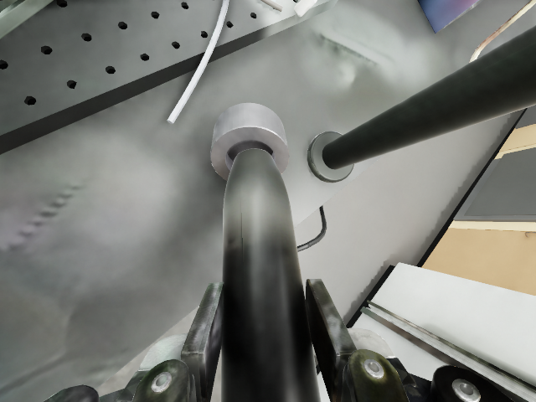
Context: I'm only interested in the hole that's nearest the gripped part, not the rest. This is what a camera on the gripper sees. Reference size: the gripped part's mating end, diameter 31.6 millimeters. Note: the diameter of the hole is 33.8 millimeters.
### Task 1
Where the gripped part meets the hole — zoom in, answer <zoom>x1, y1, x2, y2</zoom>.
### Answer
<zoom>80, 50, 370, 340</zoom>
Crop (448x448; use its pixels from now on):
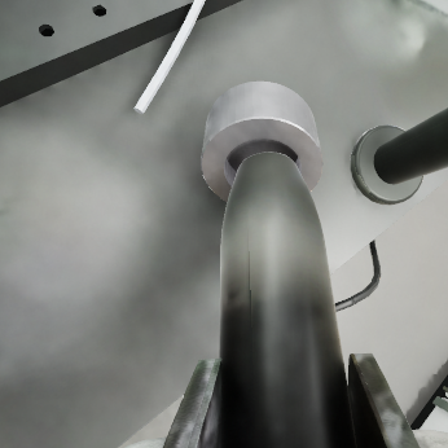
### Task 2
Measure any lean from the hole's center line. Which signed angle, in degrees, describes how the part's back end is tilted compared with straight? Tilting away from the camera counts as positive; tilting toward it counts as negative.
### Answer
+11°
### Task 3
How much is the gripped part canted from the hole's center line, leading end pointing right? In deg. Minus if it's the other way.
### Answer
-1
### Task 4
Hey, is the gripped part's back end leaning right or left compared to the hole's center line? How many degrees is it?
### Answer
Right, 1 degree
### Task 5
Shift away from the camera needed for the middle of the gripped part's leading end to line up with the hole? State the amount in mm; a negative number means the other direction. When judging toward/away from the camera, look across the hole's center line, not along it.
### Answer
+3.4
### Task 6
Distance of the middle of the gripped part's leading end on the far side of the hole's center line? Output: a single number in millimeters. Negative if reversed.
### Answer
-3.4
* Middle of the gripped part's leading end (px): (267, 169)
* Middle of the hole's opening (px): (263, 171)
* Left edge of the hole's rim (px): (224, 172)
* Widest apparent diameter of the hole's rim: 78 px
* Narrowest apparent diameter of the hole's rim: 59 px
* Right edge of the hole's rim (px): (301, 170)
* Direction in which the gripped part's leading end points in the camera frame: [-0.09, -0.89, 0.44]
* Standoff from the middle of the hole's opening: 2.7 mm
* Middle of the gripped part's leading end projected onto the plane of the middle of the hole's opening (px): (267, 165)
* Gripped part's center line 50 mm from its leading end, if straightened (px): (272, 271)
